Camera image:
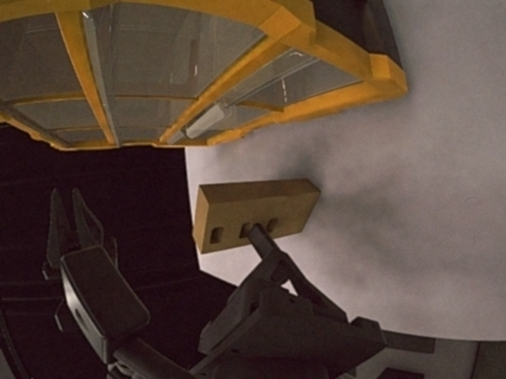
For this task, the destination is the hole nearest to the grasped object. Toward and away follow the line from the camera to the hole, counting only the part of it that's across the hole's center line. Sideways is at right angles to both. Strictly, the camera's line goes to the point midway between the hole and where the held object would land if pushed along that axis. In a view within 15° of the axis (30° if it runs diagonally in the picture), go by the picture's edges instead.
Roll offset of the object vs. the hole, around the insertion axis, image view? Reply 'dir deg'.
cw 25.6

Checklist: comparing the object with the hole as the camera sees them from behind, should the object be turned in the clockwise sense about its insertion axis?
No

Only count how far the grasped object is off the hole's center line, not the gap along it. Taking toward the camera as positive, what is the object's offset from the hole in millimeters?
-4.6 mm

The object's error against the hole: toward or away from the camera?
Away

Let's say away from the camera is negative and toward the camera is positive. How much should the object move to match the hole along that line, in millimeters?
+4.6 mm

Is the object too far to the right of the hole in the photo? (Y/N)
Y

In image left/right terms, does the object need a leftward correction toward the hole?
Yes

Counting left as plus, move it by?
6.4 mm

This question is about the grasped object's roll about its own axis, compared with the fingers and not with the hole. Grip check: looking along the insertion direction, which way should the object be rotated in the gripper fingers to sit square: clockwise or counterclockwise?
Counterclockwise

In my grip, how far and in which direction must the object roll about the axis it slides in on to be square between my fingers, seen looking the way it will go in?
9.4° counterclockwise
